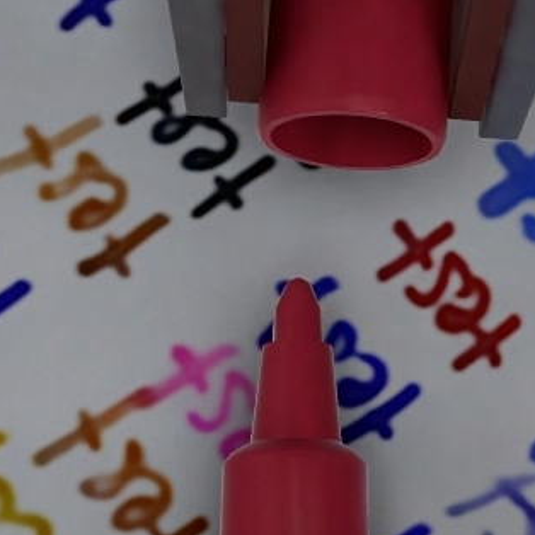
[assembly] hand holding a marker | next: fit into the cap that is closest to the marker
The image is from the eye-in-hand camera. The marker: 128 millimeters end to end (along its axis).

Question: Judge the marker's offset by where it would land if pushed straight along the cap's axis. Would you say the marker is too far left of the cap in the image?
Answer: Yes

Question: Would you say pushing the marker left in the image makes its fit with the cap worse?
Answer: Yes

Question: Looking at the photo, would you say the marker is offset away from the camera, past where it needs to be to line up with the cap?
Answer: Yes

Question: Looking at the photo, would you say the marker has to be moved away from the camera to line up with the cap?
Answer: No

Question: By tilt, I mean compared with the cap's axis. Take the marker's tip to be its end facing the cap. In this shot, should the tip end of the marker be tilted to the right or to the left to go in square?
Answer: It should be tilted to the right.

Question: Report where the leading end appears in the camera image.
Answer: [298, 275]

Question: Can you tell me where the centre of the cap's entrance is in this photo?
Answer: [351, 142]

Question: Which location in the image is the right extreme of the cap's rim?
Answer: [432, 148]

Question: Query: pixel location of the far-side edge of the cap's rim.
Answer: [348, 167]

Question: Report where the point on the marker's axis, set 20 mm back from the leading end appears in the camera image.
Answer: [295, 489]

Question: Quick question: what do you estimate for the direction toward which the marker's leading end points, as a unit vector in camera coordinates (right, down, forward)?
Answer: [-0.01, -0.97, 0.24]

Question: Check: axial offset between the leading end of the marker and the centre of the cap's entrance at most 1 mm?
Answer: no

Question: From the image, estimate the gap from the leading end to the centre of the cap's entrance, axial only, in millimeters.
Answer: 8.7 mm

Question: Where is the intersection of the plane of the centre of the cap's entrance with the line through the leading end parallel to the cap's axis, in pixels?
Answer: [304, 186]
